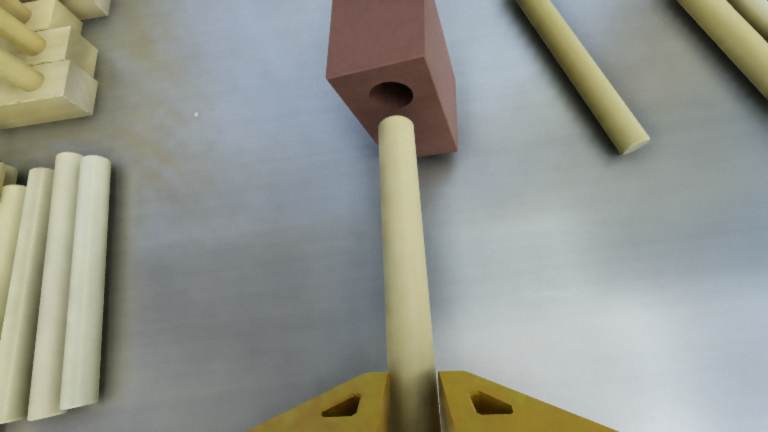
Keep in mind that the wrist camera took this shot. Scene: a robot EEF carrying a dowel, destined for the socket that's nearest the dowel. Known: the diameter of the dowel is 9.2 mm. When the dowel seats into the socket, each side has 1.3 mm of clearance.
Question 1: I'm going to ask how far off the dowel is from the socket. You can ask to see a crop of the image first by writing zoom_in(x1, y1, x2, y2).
zoom_in(290, 20, 510, 240)
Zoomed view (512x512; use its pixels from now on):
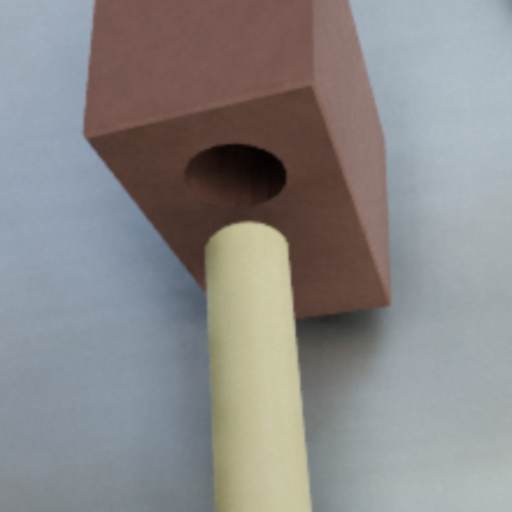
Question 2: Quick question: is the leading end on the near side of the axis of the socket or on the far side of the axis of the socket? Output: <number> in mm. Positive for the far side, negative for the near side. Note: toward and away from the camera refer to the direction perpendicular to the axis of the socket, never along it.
0.8
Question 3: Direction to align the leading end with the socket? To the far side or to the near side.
Near side
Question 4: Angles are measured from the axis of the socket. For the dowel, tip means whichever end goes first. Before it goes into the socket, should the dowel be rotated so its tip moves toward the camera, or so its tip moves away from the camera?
It should be rotated so its tip moves toward the camera.
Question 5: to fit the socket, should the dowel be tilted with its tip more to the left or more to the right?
right
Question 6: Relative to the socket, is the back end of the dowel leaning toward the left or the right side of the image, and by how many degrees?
Toward the right side, 4 degrees
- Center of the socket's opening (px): [235, 177]
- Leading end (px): [245, 246]
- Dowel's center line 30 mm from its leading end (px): [262, 498]
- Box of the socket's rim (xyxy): [183, 143, 286, 207]
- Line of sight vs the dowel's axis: 52°
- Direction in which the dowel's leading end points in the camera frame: [-0.04, -0.91, 0.41]
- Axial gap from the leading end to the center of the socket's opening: 8.4 mm
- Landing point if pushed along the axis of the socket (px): [246, 181]
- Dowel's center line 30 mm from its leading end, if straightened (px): [240, 509]
